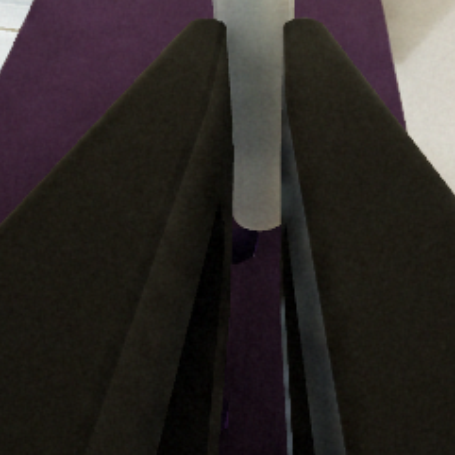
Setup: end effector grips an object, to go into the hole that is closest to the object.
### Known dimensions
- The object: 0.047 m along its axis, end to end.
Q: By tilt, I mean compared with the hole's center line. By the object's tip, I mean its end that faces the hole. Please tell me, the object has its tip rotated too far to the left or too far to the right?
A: Too far to the right.
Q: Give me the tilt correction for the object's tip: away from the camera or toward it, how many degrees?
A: Toward the camera, 6°
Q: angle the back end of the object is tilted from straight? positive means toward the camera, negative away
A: +6°
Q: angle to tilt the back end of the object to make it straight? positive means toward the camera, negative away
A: -6°
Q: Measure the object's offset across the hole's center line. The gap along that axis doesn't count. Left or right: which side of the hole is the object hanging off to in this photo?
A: right
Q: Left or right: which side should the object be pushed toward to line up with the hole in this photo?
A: left
